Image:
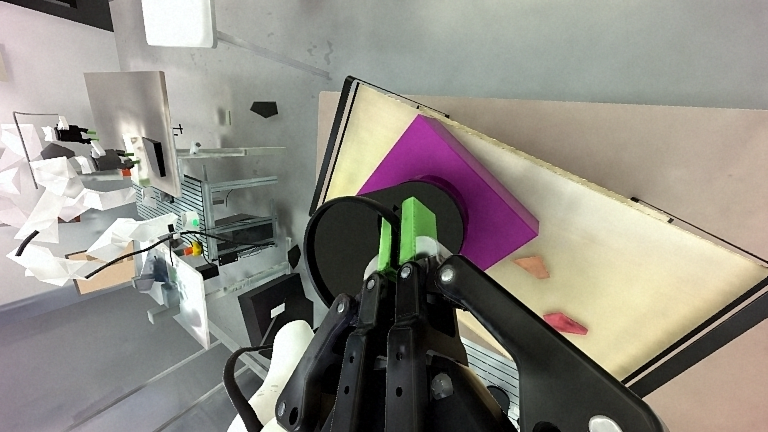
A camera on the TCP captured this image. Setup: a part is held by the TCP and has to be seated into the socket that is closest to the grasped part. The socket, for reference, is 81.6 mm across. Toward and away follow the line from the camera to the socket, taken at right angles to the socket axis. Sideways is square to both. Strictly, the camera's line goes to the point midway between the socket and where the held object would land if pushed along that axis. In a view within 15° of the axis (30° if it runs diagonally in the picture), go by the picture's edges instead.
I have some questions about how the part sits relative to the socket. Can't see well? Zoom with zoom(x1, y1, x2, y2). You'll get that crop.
zoom(330, 100, 540, 310)
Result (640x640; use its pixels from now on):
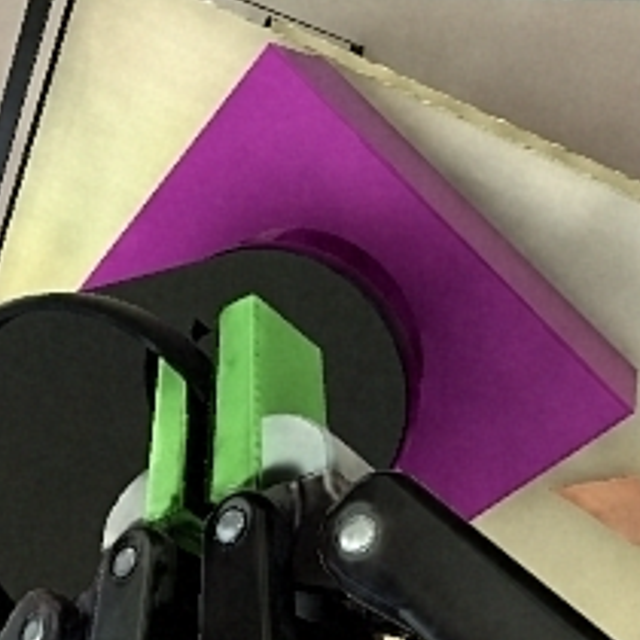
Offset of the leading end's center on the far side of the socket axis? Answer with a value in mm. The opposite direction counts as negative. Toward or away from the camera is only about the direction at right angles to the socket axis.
-5.5
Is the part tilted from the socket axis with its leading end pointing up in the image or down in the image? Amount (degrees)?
up, 1°
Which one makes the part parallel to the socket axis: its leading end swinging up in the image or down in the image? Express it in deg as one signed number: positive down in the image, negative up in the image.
1
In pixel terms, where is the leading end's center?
(277, 381)
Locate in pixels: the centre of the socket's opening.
(294, 354)
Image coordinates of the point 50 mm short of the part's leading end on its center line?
(193, 432)
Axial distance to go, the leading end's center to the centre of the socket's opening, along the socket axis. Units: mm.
29.8 mm
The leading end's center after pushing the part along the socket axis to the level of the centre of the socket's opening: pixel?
(314, 359)
